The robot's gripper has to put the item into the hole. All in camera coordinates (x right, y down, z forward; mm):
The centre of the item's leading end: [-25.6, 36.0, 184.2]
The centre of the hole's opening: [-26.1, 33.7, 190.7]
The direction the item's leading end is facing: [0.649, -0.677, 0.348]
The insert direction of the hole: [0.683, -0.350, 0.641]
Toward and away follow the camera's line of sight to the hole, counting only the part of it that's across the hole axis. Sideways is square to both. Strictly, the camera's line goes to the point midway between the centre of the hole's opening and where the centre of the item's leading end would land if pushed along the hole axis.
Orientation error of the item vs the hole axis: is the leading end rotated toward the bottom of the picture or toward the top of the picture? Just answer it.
Up
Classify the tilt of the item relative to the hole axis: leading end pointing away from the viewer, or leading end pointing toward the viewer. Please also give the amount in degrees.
Toward, 20 degrees
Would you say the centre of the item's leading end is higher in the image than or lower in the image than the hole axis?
Lower
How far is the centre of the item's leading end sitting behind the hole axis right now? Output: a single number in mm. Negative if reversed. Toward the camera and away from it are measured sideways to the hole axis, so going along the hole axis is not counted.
-4
